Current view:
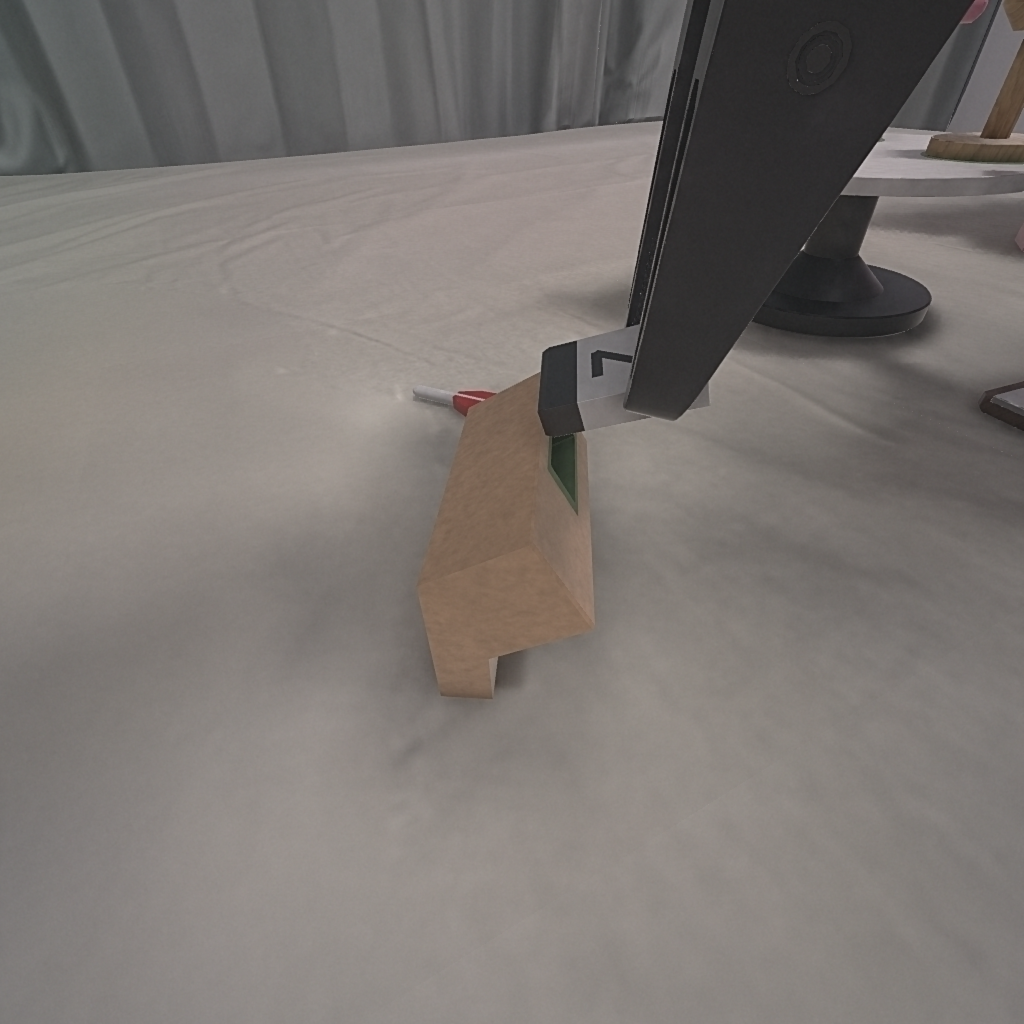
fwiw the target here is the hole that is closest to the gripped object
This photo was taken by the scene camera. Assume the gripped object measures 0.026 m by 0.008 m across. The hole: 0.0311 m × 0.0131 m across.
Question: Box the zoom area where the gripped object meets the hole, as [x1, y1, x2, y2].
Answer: [370, 190, 680, 500]
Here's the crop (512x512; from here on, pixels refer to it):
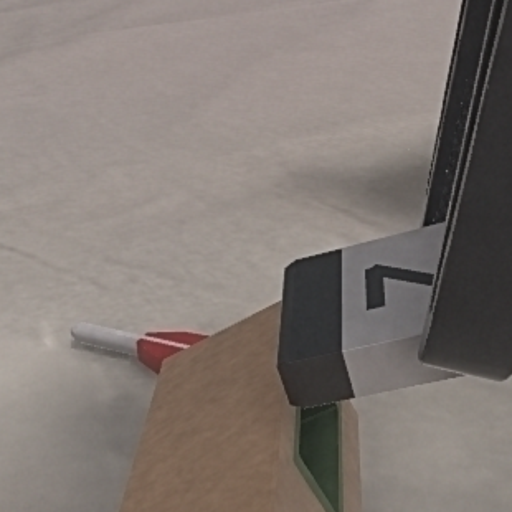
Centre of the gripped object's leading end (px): (286, 333)
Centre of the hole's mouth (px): (320, 428)
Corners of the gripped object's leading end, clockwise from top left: (283, 263), (296, 306), (289, 411), (274, 365)
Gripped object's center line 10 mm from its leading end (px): (355, 317)
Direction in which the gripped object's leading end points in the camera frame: [-0.95, 0.16, 0.28]
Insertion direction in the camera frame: [-0.86, 0.34, 0.39]
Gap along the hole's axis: 4.6 mm
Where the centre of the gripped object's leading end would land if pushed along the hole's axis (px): (258, 347)
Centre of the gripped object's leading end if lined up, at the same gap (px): (346, 417)
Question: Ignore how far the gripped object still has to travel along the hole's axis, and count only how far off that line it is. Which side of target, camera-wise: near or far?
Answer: Near.
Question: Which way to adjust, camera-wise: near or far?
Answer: Far.
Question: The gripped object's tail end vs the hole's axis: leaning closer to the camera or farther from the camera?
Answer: Farther
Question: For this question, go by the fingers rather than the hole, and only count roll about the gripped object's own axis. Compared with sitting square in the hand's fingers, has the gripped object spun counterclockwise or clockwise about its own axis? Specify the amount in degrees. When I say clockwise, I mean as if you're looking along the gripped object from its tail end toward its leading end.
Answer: 6° counterclockwise
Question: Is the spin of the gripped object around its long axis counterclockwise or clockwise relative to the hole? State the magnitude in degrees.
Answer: 6° counterclockwise
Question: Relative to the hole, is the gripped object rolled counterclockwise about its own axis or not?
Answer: Yes
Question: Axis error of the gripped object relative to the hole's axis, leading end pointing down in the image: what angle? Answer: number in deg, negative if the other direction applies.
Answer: -13
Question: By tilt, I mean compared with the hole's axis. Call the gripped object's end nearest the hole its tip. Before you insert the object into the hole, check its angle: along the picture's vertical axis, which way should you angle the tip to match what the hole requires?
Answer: Down
